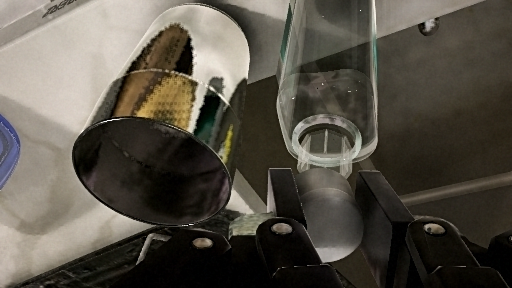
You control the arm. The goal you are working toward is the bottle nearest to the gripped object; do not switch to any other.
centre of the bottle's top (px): (324, 170)
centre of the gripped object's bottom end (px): (316, 198)
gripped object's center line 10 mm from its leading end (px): (322, 215)
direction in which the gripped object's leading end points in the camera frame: [-0.06, -0.43, 0.90]
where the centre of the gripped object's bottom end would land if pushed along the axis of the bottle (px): (318, 175)
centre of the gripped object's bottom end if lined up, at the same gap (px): (322, 193)
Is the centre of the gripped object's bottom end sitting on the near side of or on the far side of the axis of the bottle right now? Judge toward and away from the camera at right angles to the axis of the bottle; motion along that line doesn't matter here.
far side
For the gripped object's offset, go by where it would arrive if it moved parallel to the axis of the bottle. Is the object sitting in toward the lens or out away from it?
out
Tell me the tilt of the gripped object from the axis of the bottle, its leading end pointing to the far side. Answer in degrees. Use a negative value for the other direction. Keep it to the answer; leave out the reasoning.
20
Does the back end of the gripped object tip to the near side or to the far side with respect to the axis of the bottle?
near side
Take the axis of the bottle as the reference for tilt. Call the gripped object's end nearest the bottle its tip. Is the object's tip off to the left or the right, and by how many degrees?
The left, 12°
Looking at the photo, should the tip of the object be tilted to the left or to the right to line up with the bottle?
To the right.
